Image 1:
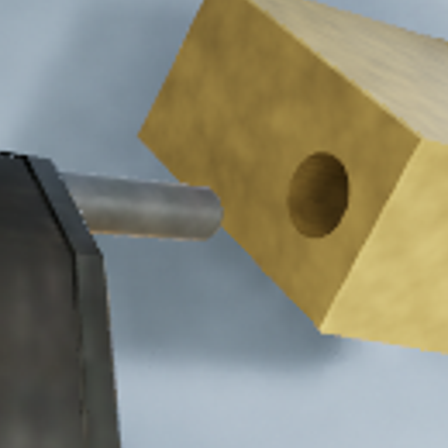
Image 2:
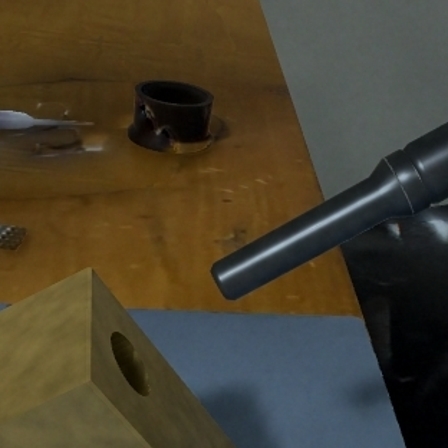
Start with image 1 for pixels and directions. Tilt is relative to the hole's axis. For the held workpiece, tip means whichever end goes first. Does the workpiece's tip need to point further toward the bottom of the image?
Yes
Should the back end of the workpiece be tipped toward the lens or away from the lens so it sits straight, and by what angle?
Toward the lens, 4°
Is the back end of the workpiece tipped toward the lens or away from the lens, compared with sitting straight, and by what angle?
Away from the lens, 4°
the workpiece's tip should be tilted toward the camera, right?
no
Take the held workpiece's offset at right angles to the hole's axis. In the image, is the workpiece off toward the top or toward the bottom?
Bottom
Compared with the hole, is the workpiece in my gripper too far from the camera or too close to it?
It's too close to the camera.
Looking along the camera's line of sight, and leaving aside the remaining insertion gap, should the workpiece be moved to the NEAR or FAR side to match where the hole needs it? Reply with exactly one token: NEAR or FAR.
FAR
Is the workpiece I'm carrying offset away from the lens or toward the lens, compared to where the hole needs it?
It's offset toward the lens.
